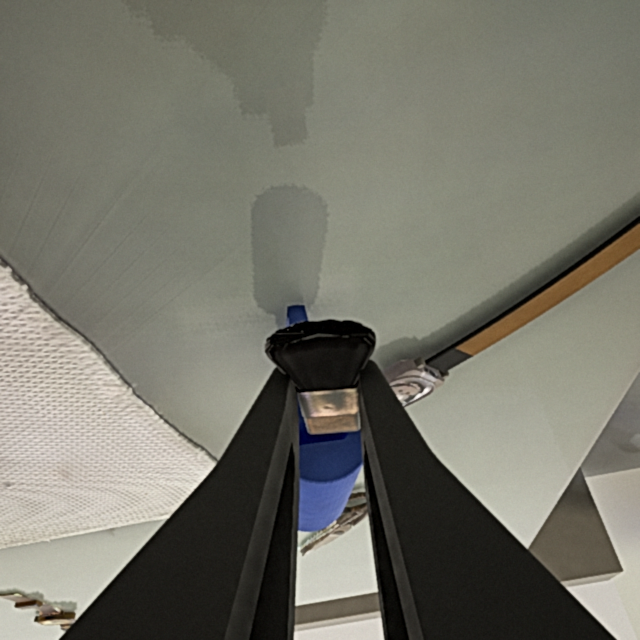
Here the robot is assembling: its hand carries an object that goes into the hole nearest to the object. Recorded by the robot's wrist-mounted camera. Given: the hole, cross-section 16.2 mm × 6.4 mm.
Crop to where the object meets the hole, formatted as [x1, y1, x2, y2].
[210, 300, 520, 610]
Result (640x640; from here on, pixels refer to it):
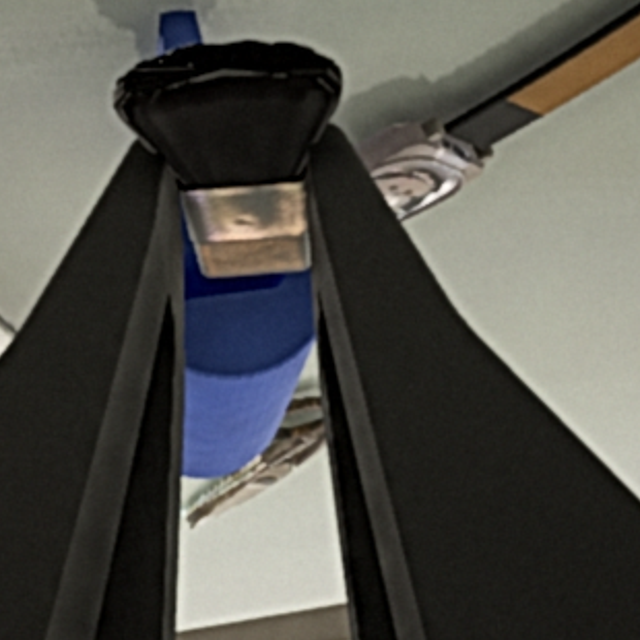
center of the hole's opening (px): (226, 271)
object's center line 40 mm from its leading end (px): (222, 62)
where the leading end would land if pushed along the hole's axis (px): (235, 337)

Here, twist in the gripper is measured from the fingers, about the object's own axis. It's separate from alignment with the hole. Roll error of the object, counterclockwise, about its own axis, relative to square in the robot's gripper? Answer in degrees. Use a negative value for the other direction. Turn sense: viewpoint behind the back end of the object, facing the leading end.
1

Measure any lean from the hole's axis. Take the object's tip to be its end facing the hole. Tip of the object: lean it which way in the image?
Left

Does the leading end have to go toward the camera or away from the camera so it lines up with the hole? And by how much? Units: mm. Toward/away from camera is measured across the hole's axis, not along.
away, 8.6 mm

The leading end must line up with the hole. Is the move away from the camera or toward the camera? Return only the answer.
away

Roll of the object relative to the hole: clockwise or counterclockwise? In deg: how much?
clockwise, 8 degrees

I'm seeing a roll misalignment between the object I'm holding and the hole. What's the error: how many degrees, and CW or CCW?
8° CW

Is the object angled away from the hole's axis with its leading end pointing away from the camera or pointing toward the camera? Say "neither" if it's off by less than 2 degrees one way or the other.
away
